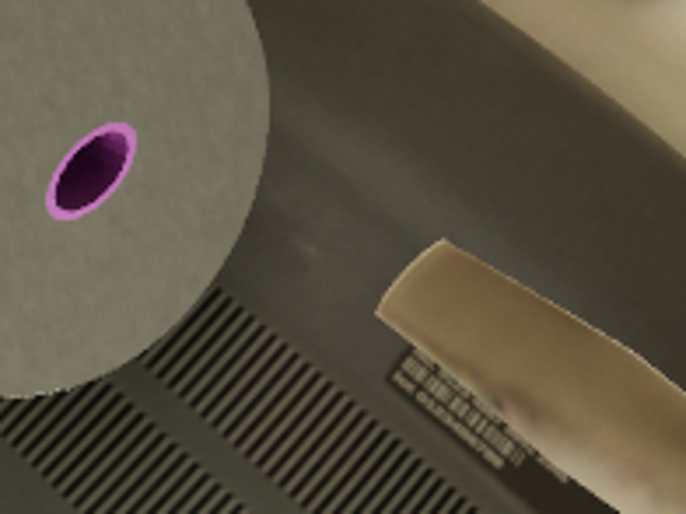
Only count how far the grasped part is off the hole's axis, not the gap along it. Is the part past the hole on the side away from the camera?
Yes
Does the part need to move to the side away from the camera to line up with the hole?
No
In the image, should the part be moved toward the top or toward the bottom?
Bottom
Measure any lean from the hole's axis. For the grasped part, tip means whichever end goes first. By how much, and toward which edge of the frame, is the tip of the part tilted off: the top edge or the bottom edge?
5° toward the top edge
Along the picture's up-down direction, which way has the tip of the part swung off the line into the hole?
Upward
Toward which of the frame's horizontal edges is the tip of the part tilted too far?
Toward the top edge
